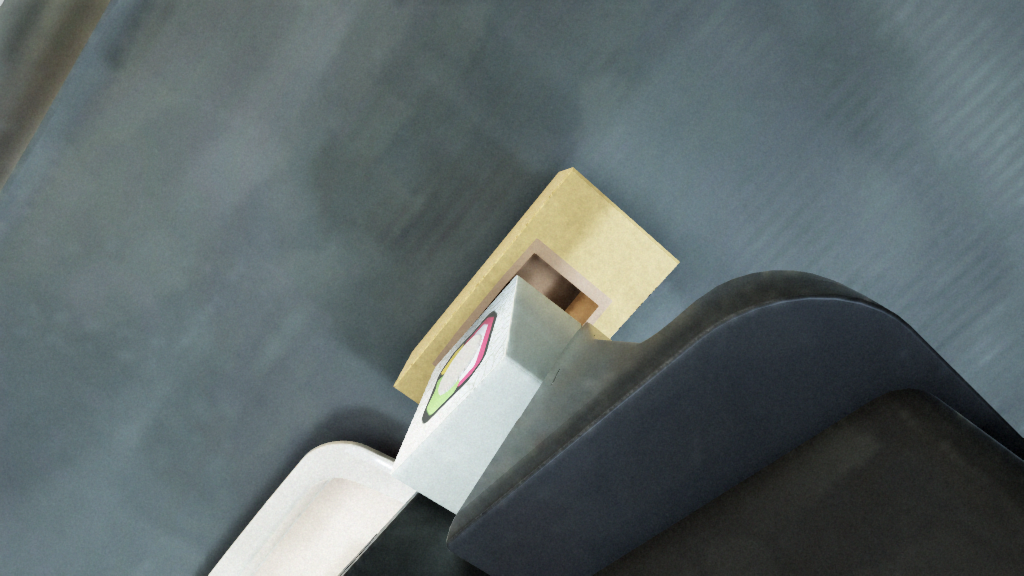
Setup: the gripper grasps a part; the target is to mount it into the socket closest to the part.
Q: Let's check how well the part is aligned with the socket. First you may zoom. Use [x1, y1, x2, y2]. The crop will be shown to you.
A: [320, 180, 680, 540]
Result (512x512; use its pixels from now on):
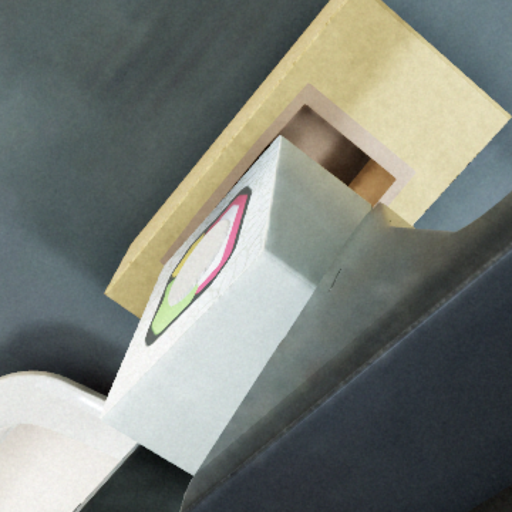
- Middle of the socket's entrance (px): (286, 217)
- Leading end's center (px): (263, 236)
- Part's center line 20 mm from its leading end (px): (251, 303)
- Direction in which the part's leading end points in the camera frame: [0.07, -0.40, 0.91]
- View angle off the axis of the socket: 20°
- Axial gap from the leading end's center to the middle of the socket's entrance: 8.5 mm
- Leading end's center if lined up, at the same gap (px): (288, 232)
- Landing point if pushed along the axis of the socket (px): (262, 220)
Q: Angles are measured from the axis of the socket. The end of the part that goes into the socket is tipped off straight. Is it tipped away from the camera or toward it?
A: toward
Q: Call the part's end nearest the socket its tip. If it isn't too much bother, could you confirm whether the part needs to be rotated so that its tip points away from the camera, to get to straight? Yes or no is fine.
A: Yes
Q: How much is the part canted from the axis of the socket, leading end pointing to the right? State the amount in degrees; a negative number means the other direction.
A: +7
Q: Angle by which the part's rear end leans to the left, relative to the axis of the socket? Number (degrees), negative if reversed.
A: +7
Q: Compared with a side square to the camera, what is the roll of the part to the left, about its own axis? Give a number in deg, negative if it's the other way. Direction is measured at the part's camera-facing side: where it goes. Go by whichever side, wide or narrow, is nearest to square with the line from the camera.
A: -30
